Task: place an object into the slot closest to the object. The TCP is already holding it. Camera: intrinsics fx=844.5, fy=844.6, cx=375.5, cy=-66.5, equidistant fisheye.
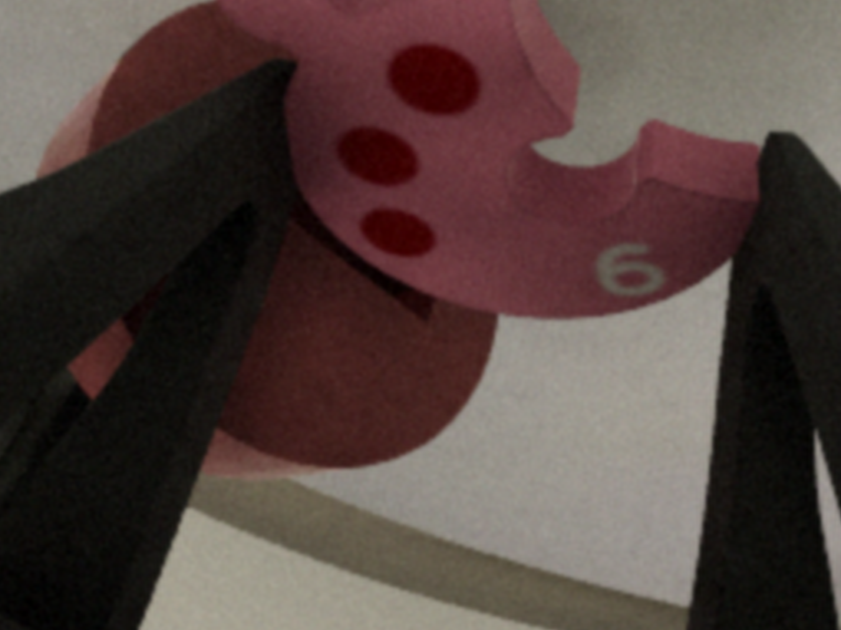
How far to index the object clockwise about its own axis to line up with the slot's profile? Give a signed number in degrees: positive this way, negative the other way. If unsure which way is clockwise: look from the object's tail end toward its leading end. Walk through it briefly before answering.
Across its leading end, its midline runs from [318, 191] to [421, 269]
Matched to the slot, that would run from [319, 189] to [421, 271]
So it's rolled about 2° counterclockwise
Answer: 2

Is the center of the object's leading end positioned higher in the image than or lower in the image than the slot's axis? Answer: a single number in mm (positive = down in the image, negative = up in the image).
4.7

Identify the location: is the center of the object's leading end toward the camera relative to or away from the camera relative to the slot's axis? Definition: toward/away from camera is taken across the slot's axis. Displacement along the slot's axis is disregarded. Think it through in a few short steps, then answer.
Leading end at [371, 232], slot at [325, 215]
Gap along the axis ≈ 16.5 mm
Pushed straight in, it lands at [292, 269]
Its miss has a component of 54.3 px toward the camera
Scale that way ≈ 5.48 px/mm
Offset = 54.3 / 5.48 = 9.9 mm
Answer: Toward

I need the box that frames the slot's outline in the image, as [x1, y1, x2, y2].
[192, 95, 442, 323]

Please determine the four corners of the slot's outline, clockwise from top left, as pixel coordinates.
[220, 95], [442, 277], [427, 323], [192, 138]

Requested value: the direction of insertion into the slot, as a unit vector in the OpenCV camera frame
[-0.63, 0.54, 0.55]

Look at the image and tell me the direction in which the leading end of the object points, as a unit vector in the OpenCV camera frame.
[-0.63, 0.53, 0.56]

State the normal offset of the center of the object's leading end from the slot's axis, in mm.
10.9 mm
